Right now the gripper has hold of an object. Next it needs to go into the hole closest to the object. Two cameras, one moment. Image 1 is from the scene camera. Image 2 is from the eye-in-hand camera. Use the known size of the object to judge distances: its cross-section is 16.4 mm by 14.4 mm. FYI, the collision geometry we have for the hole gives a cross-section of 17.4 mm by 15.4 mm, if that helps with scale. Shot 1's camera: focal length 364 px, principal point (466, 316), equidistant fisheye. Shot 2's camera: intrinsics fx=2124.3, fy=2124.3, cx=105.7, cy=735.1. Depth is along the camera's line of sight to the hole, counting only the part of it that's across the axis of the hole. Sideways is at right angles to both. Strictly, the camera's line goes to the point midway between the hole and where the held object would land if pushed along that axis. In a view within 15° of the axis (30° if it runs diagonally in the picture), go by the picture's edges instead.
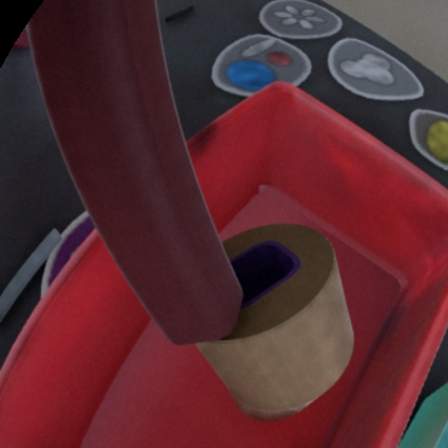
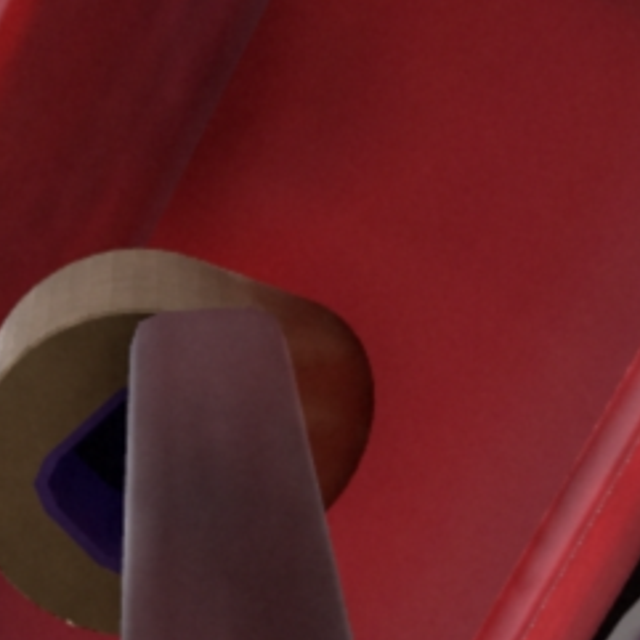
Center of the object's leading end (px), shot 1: (205, 314)
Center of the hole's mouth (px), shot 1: (252, 272)
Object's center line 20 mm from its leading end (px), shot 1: (161, 233)
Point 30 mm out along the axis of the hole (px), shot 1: (209, 142)
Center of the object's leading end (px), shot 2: (209, 375)
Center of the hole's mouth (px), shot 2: (138, 480)
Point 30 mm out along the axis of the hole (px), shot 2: (137, 585)
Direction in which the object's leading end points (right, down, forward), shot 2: [0.02, -0.42, 0.91]
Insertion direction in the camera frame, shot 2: [0.02, -0.45, 0.89]
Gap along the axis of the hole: 1 mm
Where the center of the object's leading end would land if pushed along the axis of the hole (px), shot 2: (209, 373)
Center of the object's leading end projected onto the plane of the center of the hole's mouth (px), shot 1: (206, 316)
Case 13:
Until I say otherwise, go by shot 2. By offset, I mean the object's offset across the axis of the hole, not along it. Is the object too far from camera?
No
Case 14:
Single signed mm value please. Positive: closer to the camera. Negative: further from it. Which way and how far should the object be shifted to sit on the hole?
-12
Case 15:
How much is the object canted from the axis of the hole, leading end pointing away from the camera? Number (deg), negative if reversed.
+2
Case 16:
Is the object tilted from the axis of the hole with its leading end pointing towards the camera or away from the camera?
Away
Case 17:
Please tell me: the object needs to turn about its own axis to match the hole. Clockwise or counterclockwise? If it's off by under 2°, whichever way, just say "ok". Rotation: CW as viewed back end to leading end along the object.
Counterclockwise
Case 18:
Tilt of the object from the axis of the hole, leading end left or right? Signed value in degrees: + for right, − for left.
0
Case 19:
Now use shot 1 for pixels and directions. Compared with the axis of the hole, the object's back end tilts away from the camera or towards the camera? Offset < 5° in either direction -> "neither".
neither
